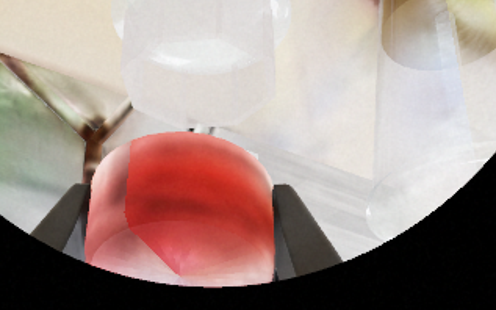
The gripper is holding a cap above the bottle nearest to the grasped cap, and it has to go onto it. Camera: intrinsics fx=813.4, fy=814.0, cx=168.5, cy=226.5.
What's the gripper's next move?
Tilt the cap's back end 10.2° to the far side, pivoting on its leading end. Move the cap 0.002 m right and 0.013 m to the near side. Then push it straight on.
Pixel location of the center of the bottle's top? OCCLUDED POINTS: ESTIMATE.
(198, 84)
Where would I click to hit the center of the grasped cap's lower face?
(182, 196)
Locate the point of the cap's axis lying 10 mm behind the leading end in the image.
(181, 241)
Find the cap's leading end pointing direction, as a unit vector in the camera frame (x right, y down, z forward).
[0.03, -0.79, 0.61]
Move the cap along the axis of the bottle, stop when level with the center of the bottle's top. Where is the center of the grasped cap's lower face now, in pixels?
(184, 129)
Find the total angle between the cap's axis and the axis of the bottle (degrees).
10.2°
